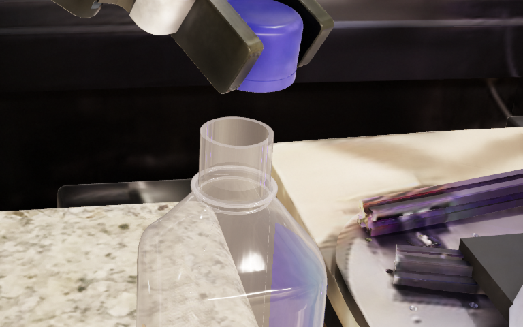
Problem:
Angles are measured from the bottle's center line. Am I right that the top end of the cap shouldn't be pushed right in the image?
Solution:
Yes

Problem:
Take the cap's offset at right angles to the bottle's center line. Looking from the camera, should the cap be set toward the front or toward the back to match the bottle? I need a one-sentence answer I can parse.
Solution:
It should be set toward the front.

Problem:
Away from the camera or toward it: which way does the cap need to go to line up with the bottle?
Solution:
toward

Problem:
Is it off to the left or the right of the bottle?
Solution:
right

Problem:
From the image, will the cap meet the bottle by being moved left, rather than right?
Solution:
Yes

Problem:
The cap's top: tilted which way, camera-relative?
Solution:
Toward the camera.

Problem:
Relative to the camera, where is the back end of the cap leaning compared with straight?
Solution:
Toward the camera

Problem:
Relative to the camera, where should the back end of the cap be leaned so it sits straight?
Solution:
Away from the camera
